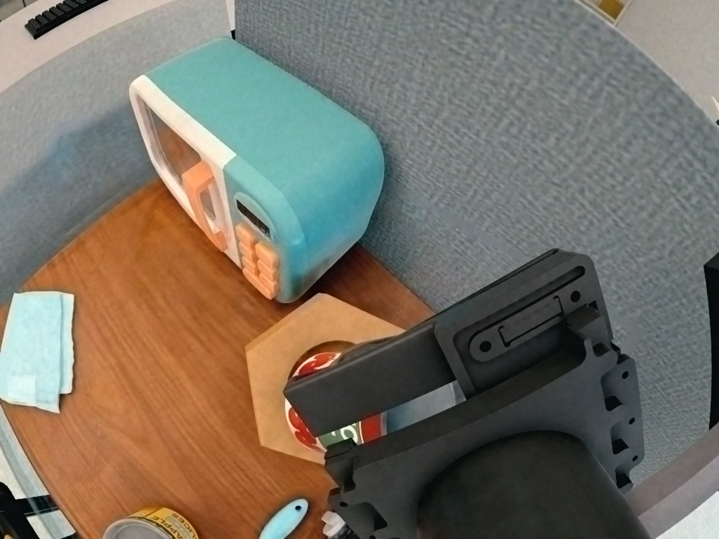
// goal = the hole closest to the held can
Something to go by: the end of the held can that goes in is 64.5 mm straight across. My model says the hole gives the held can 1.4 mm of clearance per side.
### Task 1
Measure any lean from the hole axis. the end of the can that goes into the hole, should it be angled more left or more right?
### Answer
right
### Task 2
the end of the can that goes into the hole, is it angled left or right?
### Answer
left
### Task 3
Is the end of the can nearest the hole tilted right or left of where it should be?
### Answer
left
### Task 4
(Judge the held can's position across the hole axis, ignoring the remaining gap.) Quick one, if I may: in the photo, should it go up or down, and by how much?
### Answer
Up, 4 mm
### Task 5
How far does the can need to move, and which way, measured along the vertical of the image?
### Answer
4 mm toward the top
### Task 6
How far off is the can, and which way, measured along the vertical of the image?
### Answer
4 mm toward the bottom
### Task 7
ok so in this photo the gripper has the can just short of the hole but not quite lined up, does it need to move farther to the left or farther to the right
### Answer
farther to the right
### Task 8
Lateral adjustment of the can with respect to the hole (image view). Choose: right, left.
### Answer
Right
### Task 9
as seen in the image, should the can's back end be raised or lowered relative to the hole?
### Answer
it should be lowered.
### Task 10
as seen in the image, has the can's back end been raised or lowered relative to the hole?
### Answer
it's been raised.
